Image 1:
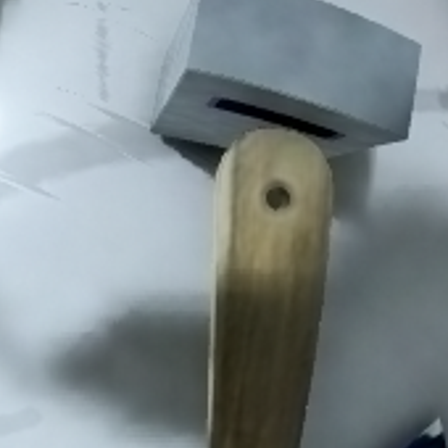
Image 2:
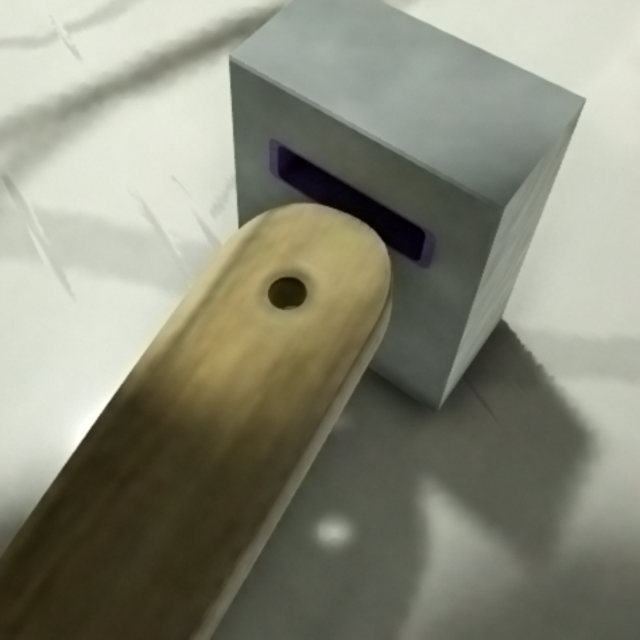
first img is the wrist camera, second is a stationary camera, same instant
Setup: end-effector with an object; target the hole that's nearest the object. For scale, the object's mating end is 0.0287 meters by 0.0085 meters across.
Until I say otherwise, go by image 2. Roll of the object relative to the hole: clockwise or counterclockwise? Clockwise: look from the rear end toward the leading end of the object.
Counterclockwise

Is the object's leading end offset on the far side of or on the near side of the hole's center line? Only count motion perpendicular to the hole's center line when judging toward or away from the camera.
Far side

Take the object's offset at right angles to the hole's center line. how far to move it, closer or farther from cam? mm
closer, 2 mm

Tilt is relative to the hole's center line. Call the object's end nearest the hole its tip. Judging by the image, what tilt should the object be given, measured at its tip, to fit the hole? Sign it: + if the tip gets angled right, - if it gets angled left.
8°

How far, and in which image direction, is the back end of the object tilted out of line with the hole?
8° to the right

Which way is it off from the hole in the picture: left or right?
Right

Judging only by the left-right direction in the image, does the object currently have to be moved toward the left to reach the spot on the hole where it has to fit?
Yes
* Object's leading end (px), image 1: (276, 130)
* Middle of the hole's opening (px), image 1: (276, 118)
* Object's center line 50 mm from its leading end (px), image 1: (265, 319)
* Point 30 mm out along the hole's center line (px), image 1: (255, 230)
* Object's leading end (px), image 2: (343, 223)
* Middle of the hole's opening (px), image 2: (347, 202)
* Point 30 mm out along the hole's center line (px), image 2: (232, 329)
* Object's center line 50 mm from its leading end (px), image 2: (176, 488)
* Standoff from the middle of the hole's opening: 3 mm
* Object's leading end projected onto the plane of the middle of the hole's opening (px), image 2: (352, 214)
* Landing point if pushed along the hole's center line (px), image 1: (278, 121)

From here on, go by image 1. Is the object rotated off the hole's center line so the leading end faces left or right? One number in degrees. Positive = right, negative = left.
-8

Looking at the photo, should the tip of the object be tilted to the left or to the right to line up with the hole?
To the right.
